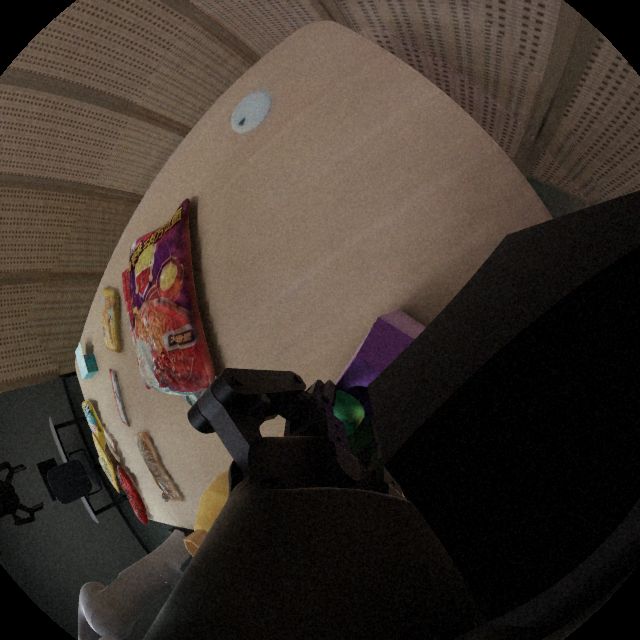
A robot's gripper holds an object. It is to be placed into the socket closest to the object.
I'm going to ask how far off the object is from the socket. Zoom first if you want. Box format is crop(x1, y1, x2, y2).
crop(250, 320, 410, 480)
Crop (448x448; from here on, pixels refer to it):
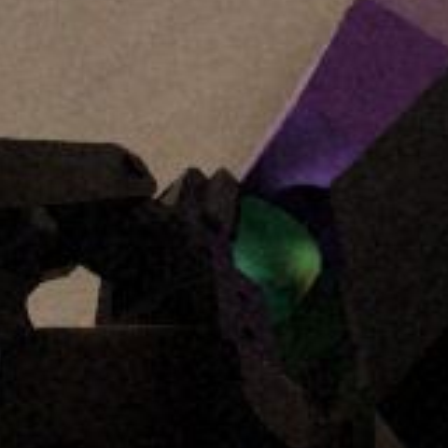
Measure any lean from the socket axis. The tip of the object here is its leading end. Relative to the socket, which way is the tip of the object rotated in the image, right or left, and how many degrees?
Right, 3 degrees
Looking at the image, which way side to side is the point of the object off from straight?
Right
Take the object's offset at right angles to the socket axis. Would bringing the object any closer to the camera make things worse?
No
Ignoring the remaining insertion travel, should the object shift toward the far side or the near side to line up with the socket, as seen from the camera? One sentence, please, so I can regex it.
It should shift toward the near side.
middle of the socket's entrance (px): (331, 231)
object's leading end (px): (266, 237)
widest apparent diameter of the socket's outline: 139 px
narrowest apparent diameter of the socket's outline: 74 px
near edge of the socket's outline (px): (351, 197)
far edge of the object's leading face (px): (254, 263)
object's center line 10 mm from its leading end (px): (246, 266)
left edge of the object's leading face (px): (213, 205)
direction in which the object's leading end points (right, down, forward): [0.52, -0.55, 0.65]
